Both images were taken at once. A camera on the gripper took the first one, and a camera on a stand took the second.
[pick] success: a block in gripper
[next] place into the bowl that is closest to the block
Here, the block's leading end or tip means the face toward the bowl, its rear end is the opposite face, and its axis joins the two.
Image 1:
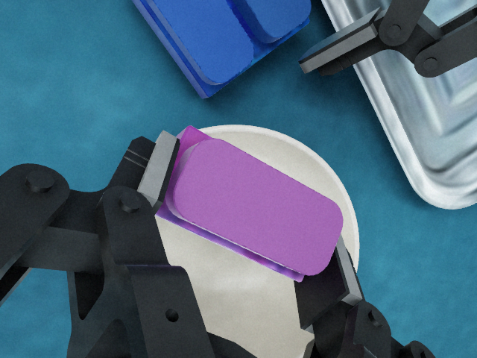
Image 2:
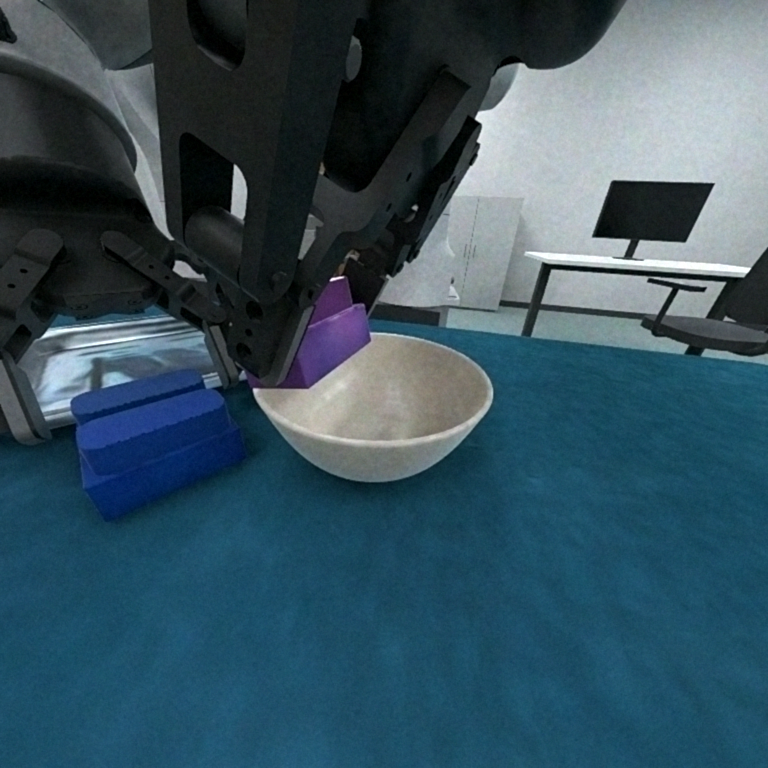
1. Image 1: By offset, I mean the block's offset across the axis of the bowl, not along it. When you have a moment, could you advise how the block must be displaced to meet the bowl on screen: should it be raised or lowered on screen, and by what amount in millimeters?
Lowered, 28.2 mm
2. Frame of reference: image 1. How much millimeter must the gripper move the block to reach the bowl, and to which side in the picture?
3.6 mm to the right
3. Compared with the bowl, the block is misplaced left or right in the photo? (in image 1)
Left
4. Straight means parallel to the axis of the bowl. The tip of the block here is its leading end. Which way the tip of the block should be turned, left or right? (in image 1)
It should be turned to the right.
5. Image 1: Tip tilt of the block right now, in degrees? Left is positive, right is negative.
+7°
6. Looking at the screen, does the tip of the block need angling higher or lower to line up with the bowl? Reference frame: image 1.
Higher
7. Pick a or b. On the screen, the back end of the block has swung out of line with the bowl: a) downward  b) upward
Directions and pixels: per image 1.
b
